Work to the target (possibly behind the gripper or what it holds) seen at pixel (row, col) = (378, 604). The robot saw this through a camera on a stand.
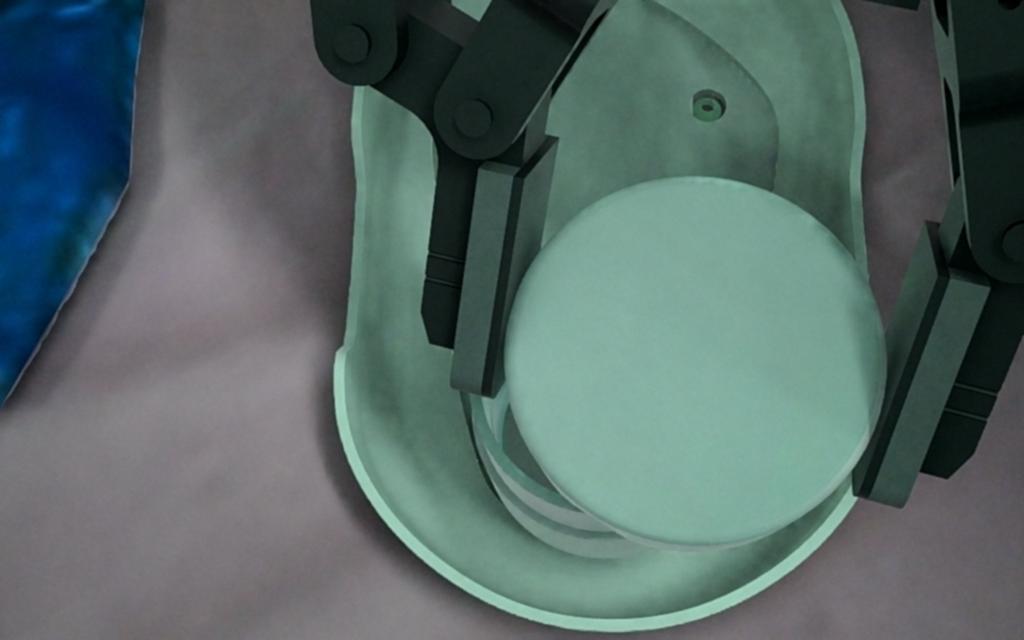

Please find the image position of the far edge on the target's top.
(621, 252)

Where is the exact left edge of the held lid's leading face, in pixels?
(518, 356)

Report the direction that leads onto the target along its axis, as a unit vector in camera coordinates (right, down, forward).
[0.08, 0.33, 0.94]

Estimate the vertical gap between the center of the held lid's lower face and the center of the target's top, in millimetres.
4 mm

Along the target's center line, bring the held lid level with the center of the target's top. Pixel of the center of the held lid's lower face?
(685, 383)

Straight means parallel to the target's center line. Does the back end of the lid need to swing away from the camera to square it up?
Yes

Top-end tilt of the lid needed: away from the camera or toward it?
The top end needs tilting 5° away from the camera.

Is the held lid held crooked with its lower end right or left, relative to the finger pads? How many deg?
right, 1 deg

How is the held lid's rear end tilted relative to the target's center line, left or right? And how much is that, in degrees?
left, 1 deg

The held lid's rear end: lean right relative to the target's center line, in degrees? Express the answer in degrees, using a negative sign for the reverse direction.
-1
